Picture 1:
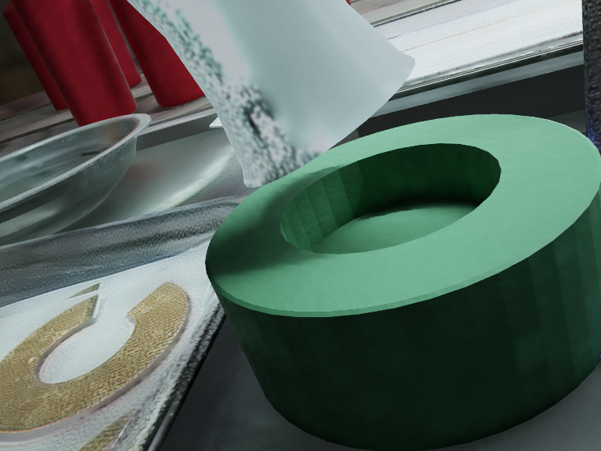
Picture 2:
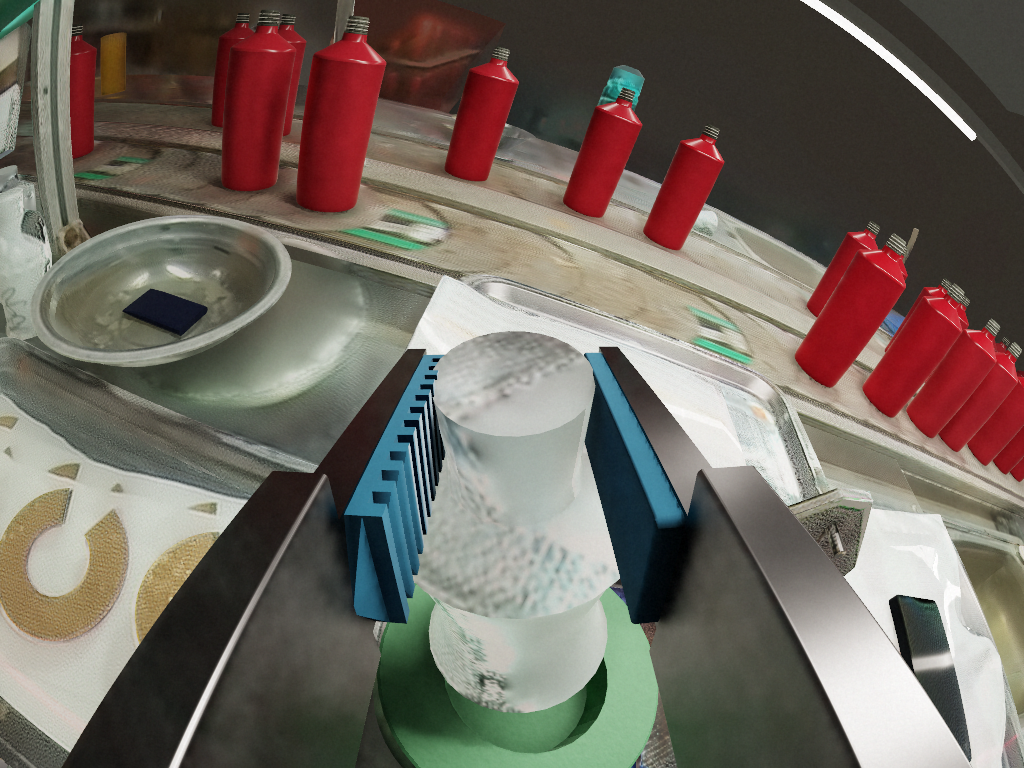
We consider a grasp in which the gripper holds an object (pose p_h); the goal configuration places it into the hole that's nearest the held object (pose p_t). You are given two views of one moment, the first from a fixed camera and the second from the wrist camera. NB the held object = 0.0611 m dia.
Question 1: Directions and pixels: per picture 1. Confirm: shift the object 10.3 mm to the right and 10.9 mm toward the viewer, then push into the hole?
Not yet. Tilt the object's tail end 17 degrees to the right and 3 degrees toward the viewer, pivoting on its leading end. Then make that move, and push it straight in.
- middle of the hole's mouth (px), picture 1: (384, 191)
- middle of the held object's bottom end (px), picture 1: (325, 120)
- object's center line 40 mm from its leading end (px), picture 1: (241, 4)
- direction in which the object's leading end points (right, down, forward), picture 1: [0.59, 0.74, 0.32]
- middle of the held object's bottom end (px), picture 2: (518, 628)
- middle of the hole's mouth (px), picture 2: (529, 672)
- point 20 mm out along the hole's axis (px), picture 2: (548, 658)
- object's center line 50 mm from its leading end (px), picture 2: (516, 560)
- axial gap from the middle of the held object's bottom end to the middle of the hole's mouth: 23.1 mm
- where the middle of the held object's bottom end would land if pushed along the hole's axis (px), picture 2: (500, 647)
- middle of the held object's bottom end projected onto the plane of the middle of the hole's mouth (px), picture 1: (347, 188)
